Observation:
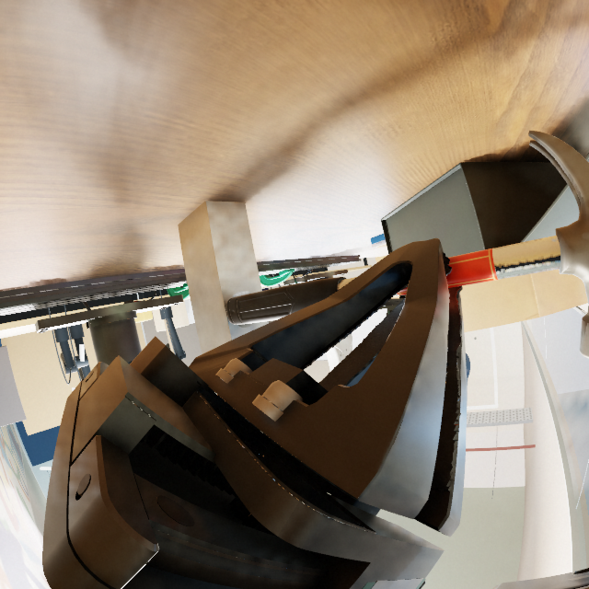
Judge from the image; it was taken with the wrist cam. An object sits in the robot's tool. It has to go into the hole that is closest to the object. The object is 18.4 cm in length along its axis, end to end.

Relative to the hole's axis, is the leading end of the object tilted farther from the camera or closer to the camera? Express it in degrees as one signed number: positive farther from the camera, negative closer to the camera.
-1
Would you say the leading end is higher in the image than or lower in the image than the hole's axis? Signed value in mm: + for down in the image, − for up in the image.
0.1
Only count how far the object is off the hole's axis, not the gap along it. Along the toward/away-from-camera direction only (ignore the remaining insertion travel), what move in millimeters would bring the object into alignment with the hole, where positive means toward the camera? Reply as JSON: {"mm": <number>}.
{"mm": -9.0}
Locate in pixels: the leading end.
(232,311)
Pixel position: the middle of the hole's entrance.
(245,309)
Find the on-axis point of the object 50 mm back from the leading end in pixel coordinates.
(290,301)
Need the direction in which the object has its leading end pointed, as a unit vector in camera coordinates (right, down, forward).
[-0.69, 0.14, 0.71]
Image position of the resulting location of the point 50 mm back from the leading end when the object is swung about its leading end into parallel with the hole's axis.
(288,301)
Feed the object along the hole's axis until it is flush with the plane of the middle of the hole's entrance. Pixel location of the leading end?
(232,311)
